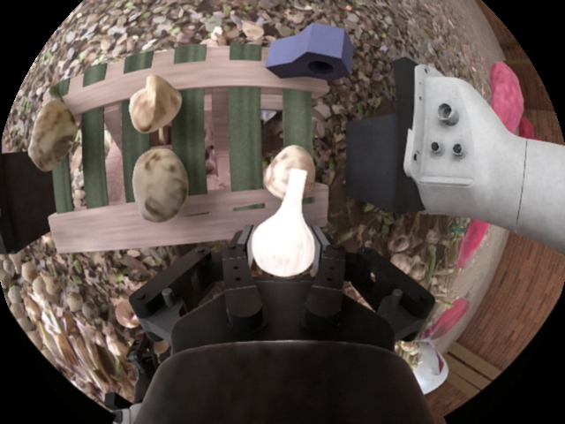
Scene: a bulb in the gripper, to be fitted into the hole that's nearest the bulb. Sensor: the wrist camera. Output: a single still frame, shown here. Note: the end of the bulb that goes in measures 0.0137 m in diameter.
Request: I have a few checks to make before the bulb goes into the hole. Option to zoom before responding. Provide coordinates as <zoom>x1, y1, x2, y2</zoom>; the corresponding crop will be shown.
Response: <zoom>200, 30, 440, 270</zoom>
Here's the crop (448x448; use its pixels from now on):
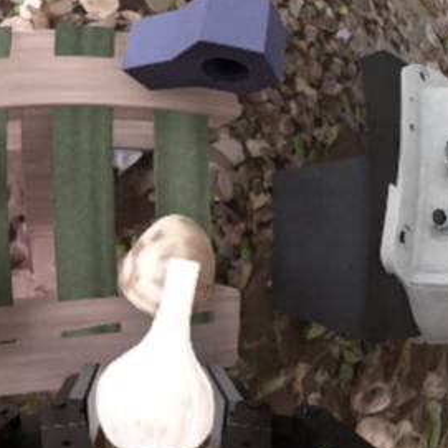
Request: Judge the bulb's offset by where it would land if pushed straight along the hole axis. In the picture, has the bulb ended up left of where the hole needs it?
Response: Yes
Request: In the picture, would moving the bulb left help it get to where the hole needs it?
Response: No
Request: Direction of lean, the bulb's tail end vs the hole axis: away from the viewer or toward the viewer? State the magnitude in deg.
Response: away, 1 degree
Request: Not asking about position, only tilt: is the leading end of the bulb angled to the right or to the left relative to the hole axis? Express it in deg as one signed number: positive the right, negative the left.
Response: 0
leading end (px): (185, 259)
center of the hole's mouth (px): (225, 70)
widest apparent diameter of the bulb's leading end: 31 px
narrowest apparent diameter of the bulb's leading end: 0 px
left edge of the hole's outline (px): (201, 66)
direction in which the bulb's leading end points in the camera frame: [0.19, -0.96, -0.22]
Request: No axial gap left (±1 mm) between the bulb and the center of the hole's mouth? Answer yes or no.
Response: no
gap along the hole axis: 78.5 mm
